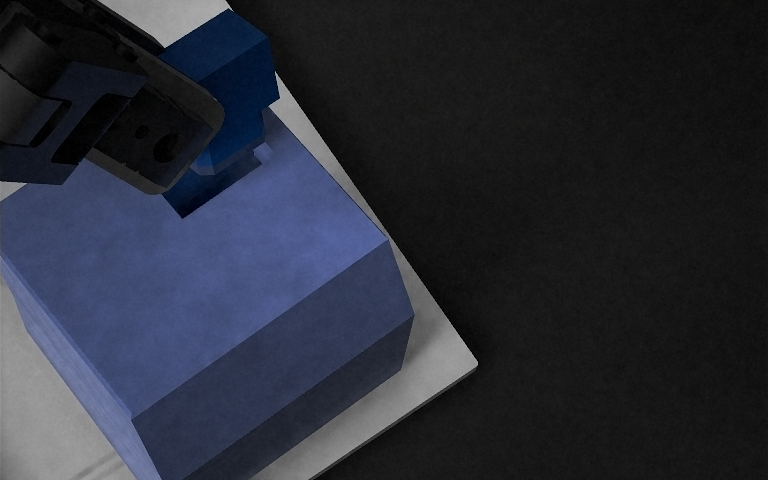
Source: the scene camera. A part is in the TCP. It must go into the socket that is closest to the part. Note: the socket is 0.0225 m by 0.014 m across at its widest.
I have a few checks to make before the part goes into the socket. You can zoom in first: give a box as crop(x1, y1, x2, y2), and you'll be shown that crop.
crop(110, 0, 460, 350)
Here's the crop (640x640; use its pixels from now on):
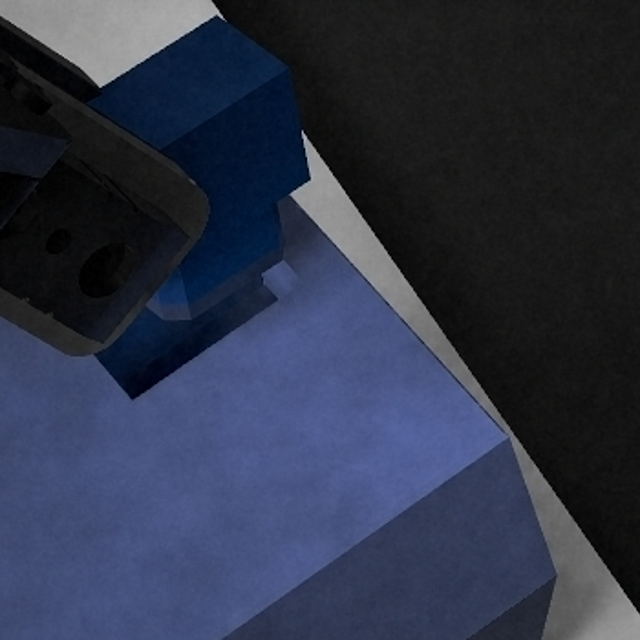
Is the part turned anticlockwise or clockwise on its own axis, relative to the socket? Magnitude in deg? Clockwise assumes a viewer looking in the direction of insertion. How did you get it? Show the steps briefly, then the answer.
Across its leading end, its midline runs from (153, 311) to (273, 233)
Matched to the socket, that would run from (148, 307) to (278, 237)
So it's rolled about 7° anticlockwise
So: anticlockwise, 7°
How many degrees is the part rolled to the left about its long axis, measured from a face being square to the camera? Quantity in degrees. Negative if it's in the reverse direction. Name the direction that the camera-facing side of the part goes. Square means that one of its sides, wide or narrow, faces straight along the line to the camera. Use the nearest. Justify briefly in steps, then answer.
Across its leading end, its midline runs from (153, 311) to (273, 233)
Square to the camera, that would run from (138, 288) to (289, 255)
So it's rolled about 30° to the right
So: -30
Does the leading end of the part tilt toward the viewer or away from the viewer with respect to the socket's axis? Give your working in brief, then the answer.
If it were straight, the part would be seen about 37° from end-on
It's seen about 48° from end-on
Its rear end leans 48 - 37 = 11° away from the viewer, so its leading end points toward the viewer
So: toward
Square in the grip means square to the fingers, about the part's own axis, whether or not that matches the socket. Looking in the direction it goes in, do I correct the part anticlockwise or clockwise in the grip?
clockwise
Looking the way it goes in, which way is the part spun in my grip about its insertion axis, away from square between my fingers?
Counterclockwise
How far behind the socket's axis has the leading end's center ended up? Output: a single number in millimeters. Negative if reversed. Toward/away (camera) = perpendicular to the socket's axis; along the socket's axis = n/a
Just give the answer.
-1.7
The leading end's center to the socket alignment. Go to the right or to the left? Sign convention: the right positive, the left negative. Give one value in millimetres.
-4.2
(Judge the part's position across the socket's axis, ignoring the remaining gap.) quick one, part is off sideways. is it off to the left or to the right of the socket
to the right
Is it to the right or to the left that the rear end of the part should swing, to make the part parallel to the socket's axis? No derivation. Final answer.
left
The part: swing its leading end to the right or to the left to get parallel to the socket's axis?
right
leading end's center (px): (213, 272)
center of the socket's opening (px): (183, 301)
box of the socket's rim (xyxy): [63, 203, 303, 400]
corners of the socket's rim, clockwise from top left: (63, 320), (233, 203), (303, 282), (132, 400)
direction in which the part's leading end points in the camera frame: [0.12, 0.70, 0.70]
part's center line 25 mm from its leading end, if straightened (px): (157, 135)
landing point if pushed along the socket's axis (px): (224, 298)
